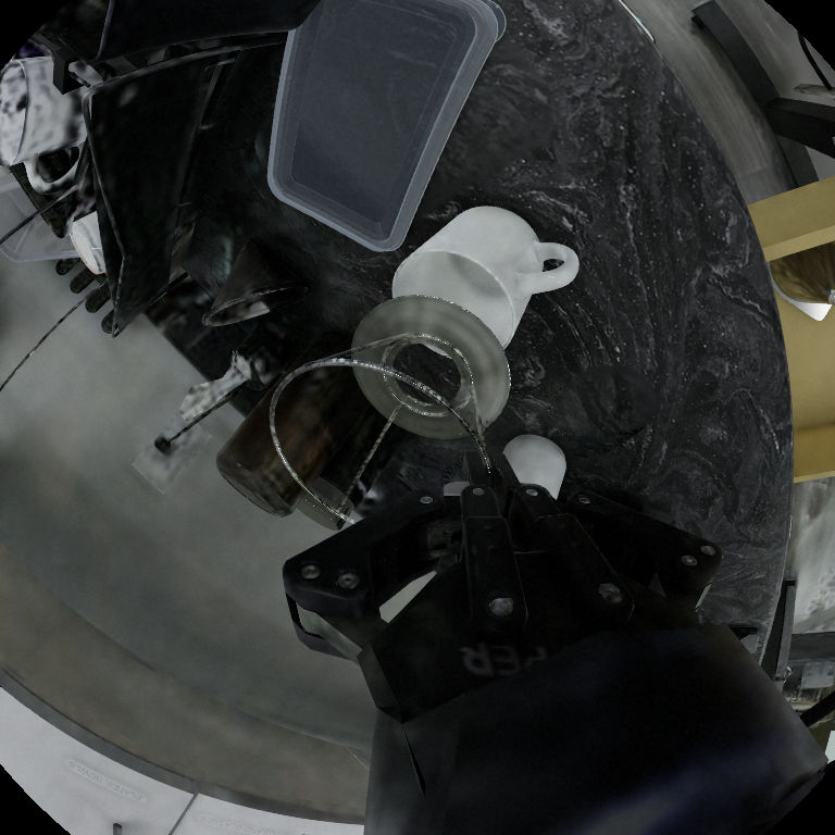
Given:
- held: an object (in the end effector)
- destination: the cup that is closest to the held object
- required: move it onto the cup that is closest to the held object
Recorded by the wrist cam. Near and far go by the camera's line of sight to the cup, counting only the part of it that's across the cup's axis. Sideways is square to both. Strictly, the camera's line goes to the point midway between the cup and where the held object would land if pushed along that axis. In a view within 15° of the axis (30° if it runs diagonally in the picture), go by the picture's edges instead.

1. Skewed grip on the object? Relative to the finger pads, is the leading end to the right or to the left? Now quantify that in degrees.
right, 18 degrees

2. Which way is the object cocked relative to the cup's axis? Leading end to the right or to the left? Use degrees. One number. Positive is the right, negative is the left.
-1

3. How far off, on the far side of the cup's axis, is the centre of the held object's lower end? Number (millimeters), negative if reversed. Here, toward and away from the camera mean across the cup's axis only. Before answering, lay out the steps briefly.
Leading end at (426,374), cup at (450,310)
Gap along the axis ≈ 27.3 mm
Pushed straight on, it lands at (445,346)
Its miss has a component of 32.3 px further from the camera
Scale that way ≈ 1.15 px/mm
Offset = 32.3 / 1.15 = 28.1 mm
So: 28.1

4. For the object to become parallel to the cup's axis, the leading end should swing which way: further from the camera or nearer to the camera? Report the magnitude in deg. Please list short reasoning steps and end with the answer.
If it were straight, the object would be seen about 53° from end-on
It's seen about 37° from end-on
Its rear end leans 53 - 37 = 16° nearer to the camera, so its leading end points further from the camera
So: nearer, 16 degrees

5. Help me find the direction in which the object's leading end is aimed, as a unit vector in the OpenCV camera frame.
[0.33, -0.61, 0.72]

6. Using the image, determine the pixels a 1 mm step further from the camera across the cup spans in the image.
1.3

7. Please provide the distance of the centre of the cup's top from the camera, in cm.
22.0 cm
